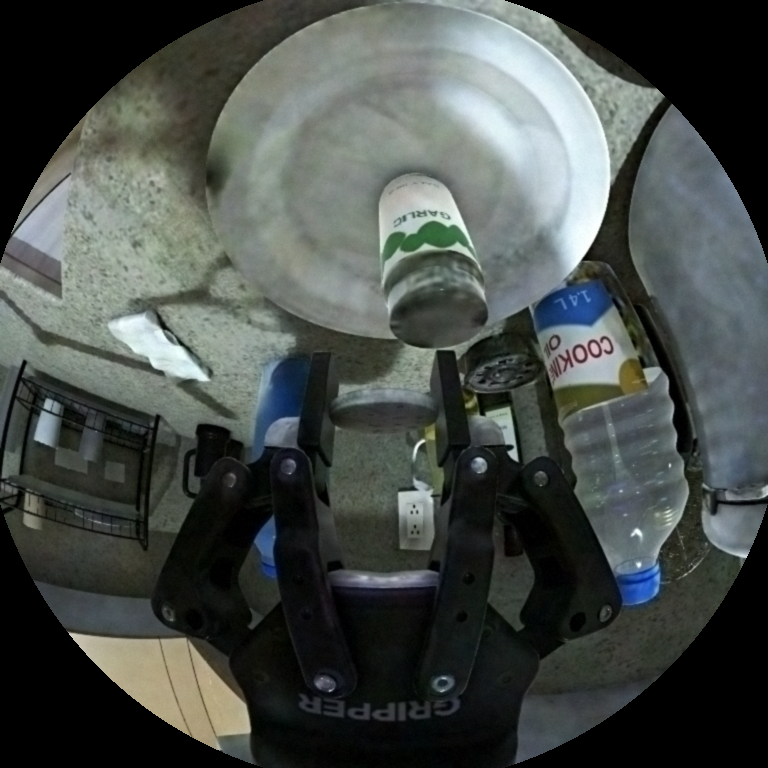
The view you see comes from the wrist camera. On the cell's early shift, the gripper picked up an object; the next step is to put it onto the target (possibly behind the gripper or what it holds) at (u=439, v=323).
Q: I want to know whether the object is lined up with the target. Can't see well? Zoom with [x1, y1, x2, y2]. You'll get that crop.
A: [170, 140, 560, 530]
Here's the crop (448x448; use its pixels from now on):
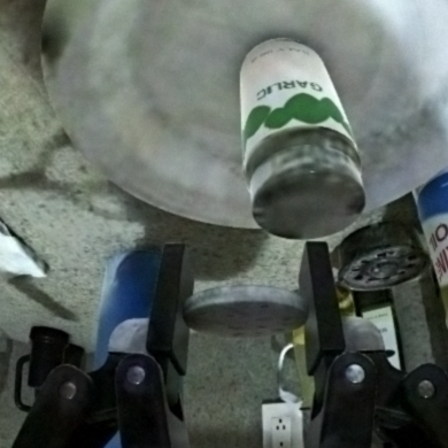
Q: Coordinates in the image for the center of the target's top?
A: [310, 211]
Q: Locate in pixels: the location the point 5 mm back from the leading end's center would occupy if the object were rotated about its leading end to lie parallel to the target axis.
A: [245, 323]
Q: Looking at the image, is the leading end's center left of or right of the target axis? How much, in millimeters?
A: left, 23.9 mm
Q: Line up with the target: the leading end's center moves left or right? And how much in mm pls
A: right, 23.9 mm
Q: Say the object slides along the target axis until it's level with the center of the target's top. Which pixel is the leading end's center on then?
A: [242, 219]
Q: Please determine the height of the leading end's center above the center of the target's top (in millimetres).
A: 33.2 mm
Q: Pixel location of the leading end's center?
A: [245, 308]
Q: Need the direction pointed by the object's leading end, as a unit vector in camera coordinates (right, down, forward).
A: [-0.01, -0.91, 0.41]
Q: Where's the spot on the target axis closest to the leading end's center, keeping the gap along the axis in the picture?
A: [322, 300]
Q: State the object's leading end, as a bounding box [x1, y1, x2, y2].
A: [182, 282, 308, 325]
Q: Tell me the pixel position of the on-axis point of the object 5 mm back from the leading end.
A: [245, 323]
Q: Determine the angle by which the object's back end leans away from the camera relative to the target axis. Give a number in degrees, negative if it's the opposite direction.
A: 0
